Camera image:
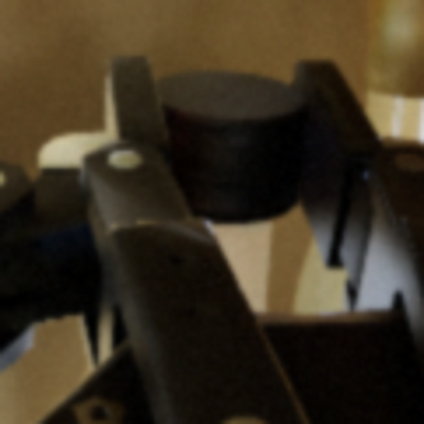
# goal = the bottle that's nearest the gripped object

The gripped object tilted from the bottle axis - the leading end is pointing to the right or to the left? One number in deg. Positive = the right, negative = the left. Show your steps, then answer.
Leading end at (219, 190)
10 mm back along its center line: (223, 139)
If it were straight, that would be at (221, 137)
The difference has a component of 1.2 px to the right
At about 5.5 px/mm, that's 1.2 / 5.5 = 0.2 mm
Its upper end leans asin(0.2 / 10) = 1° that way, so its leading end points to the left
Answer: -1
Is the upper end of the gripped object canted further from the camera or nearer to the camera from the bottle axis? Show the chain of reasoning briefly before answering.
If it were straight, the gripped object would be seen about 74° from end-on
It's seen about 67° from end-on
Its upper end leans 74 - 67 = 7° nearer to the camera, so its leading end points further from the camera
Answer: nearer
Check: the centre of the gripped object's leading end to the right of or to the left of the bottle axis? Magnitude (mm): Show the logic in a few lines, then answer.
Leading end at (219, 190), bottle at (205, 220)
Gap along the axis ≈ 6.7 mm
Pushed straight on, it lands at (217, 225)
Its miss has a component of 11.5 px to the right
Scale that way ≈ 5.32 px/mm
Offset = 11.5 / 5.32 = 2.2 mm
Answer: 2.2 mm right
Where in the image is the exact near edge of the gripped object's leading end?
(217, 225)
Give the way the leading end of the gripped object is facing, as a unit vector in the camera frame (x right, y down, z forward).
[-0.02, 0.95, 0.32]
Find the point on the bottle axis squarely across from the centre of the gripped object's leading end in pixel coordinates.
(207, 186)
